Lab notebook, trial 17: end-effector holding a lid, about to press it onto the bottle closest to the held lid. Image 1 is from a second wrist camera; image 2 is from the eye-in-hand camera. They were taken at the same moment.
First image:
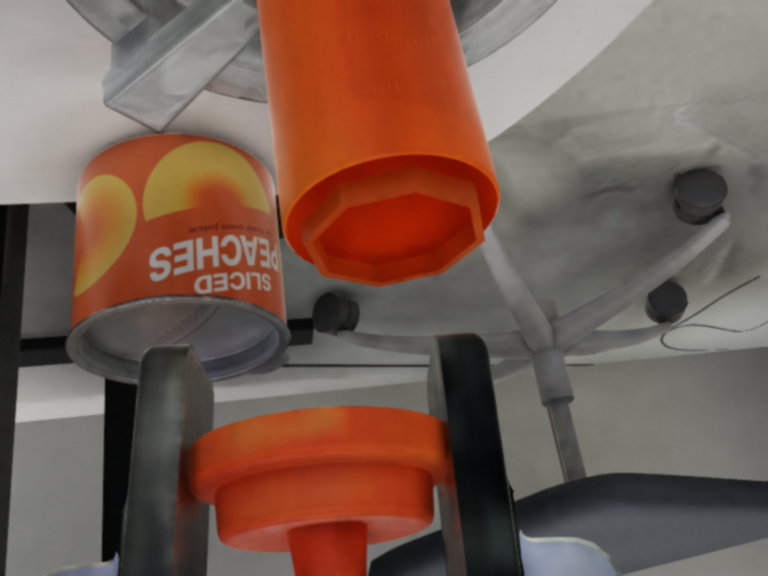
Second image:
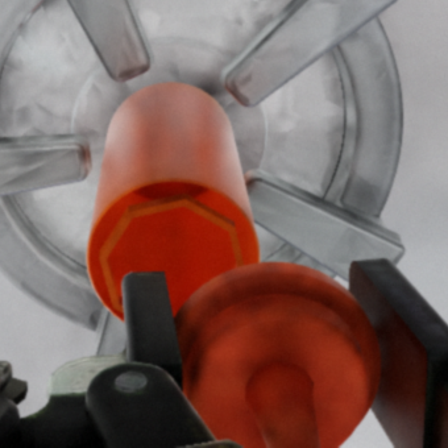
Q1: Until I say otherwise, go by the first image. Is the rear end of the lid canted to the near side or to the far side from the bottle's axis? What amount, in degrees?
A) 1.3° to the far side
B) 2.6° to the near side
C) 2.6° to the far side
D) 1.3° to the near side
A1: C
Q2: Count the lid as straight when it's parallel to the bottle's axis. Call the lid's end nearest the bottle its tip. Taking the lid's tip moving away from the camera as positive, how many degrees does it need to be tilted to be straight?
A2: 2.6°
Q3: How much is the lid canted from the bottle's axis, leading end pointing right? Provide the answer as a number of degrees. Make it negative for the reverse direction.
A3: +3.5
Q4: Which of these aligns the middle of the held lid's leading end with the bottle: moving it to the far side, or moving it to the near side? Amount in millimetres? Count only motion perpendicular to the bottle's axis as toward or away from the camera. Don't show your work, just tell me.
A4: Far side, 3 mm
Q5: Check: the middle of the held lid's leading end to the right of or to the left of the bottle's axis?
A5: Left
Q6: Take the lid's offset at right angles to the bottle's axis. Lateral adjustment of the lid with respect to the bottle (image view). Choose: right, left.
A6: Right
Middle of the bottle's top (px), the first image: (396, 241)
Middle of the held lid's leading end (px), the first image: (322, 443)
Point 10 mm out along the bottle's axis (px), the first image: (405, 297)
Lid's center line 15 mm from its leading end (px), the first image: (327, 558)
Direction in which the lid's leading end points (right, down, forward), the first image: [-0.08, -0.90, 0.42]
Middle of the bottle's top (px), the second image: (173, 268)
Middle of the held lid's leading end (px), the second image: (267, 358)
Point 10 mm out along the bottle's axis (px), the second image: (174, 290)
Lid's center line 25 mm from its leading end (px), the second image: (299, 438)
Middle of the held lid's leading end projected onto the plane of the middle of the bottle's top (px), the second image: (248, 278)
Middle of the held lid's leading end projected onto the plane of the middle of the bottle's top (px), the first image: (301, 244)
